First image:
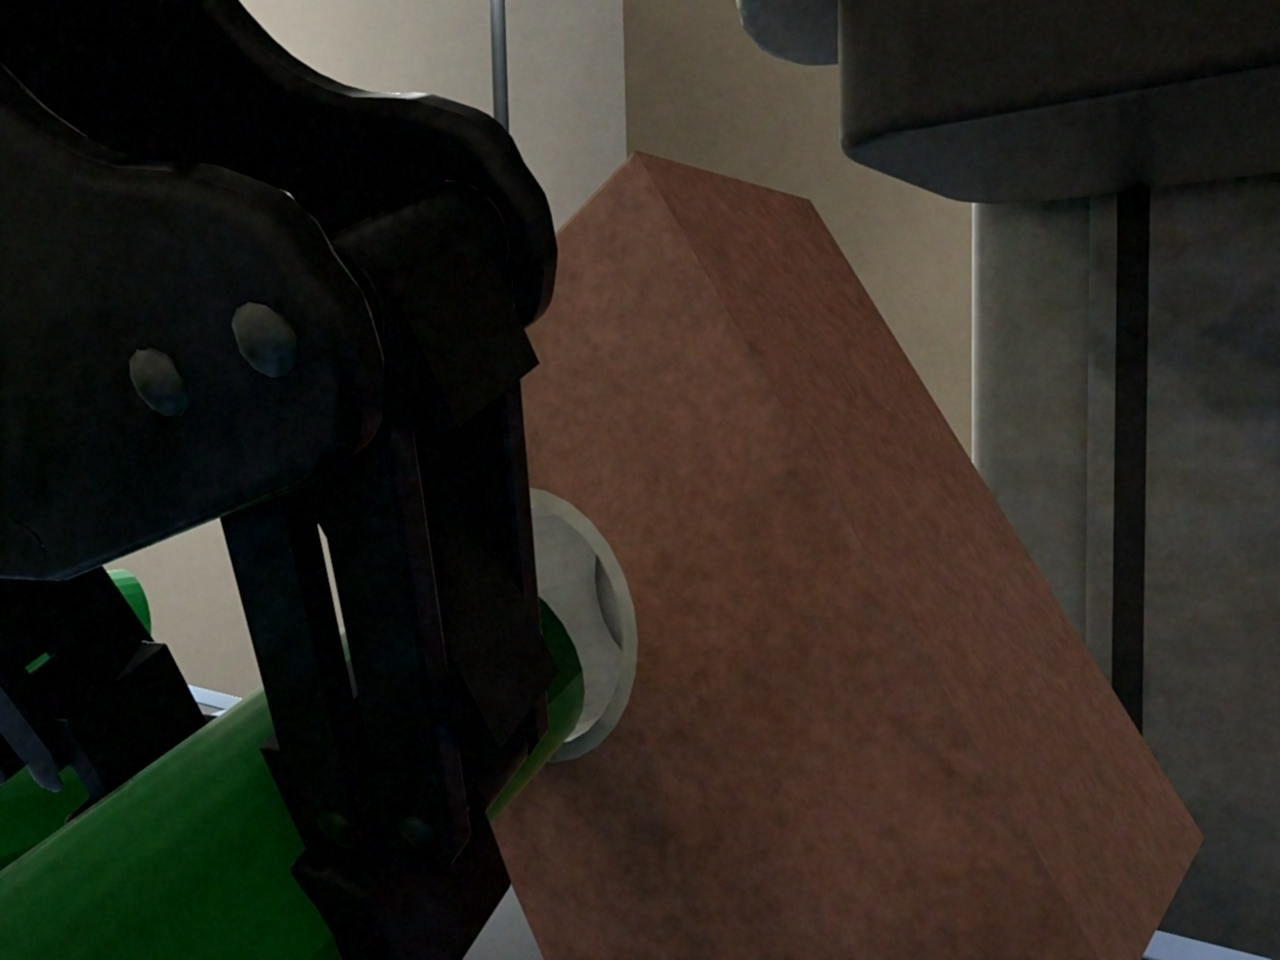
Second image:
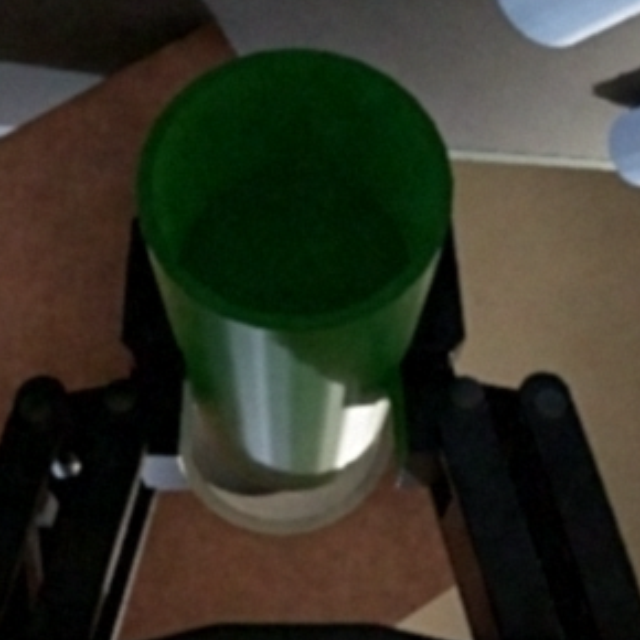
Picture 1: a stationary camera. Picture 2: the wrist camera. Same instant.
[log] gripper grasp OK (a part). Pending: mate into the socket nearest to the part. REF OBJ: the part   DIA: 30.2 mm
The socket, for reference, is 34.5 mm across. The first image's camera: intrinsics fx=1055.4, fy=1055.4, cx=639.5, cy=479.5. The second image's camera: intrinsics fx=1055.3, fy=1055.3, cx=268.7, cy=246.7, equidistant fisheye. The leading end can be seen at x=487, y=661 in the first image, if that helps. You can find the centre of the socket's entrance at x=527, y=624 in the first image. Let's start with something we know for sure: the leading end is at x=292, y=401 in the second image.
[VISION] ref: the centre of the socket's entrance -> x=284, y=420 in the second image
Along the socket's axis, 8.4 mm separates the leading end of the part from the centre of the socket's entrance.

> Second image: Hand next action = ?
Tilt the part's back end 9.3° right and 16.5° toward the bottom of the picture, pivoting on its leading end. Shift the part 3.5 mm toward the bottom of the picture. Then slide it straight in.
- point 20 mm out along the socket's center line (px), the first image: x=419, y=653
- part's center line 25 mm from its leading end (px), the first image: x=369, y=767
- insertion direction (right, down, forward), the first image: [0.60, -0.08, 0.79]
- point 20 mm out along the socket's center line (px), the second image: x=306, y=425
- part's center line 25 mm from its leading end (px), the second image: x=292, y=354
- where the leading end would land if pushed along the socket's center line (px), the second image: x=283, y=400
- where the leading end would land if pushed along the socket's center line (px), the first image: x=529, y=648
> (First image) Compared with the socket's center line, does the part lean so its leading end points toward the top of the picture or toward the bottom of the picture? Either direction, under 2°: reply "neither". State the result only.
up
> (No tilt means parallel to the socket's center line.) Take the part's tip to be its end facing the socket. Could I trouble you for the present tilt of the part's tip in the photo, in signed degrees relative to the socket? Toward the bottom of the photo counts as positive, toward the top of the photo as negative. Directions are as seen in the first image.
-18.6°
